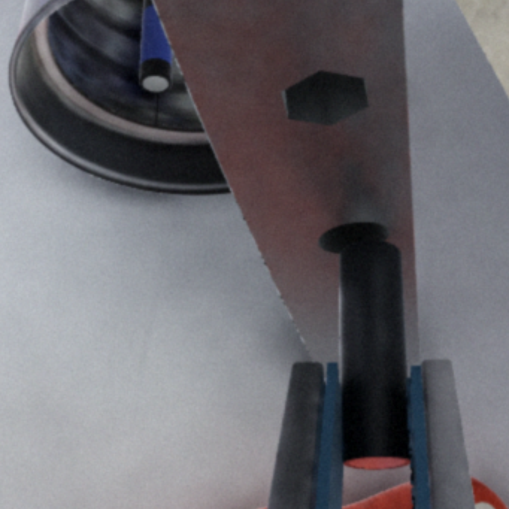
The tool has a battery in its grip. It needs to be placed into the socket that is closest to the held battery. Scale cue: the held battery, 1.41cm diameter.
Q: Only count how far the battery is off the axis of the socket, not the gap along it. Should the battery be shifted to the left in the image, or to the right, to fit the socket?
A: It should be shifted to the left.

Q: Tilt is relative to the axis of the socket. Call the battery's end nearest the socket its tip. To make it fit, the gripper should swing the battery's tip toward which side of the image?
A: Left

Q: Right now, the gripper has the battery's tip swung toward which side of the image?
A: Right

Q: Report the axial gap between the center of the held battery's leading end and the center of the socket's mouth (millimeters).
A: 2.9

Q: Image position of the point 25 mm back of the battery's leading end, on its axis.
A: [373, 349]

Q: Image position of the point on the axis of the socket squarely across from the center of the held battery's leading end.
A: [355, 249]

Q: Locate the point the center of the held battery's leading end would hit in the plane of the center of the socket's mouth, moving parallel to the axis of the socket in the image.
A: [368, 237]

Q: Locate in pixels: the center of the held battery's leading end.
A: [370, 248]

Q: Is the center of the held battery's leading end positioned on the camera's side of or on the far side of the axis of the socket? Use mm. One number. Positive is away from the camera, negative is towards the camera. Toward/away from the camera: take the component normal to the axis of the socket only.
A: 0.6

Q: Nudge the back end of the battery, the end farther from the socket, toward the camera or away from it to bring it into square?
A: Away from it

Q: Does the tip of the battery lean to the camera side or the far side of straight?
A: It leans to the far side, by 3.4°.

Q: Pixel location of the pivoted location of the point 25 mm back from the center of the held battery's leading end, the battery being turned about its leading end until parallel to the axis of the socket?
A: [389, 350]

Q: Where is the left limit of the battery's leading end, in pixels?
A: [340, 249]

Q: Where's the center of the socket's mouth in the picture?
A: [353, 238]
